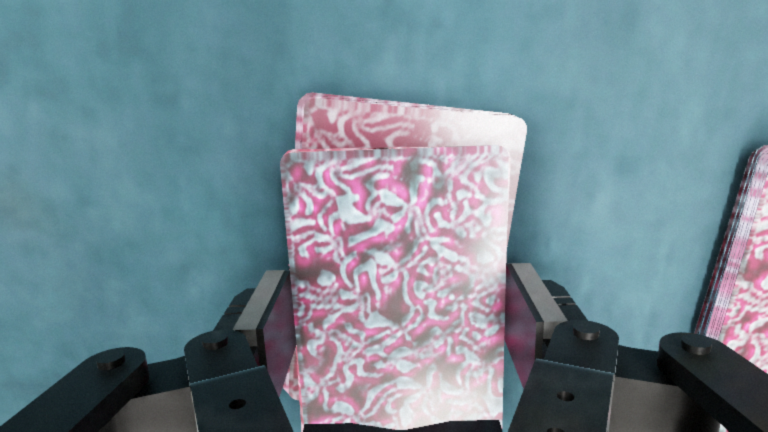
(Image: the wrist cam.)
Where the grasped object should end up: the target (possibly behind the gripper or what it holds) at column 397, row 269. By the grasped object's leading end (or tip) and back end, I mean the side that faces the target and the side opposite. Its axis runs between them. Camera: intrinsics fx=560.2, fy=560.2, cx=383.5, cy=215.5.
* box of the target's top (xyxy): [283, 94, 530, 416]
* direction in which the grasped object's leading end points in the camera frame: [0.01, -0.28, 0.96]
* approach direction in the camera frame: [0.00, -0.28, 0.96]
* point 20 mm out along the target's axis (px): [399, 300]
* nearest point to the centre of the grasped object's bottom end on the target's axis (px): [398, 273]
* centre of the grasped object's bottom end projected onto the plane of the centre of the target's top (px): [397, 303]

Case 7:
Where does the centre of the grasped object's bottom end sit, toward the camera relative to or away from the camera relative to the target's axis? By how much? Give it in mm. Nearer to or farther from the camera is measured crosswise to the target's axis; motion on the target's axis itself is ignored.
10.5 mm away

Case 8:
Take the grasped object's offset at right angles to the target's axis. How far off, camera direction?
10.5 mm too far from the camera.

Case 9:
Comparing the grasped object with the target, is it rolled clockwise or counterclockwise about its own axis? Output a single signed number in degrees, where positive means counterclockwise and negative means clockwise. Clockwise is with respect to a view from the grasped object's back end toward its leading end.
+7

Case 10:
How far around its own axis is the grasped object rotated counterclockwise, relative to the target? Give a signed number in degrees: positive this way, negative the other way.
+7

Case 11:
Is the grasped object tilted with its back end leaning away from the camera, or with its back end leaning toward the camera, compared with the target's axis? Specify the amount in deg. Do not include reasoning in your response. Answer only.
0 deg
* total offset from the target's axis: 10.5 mm
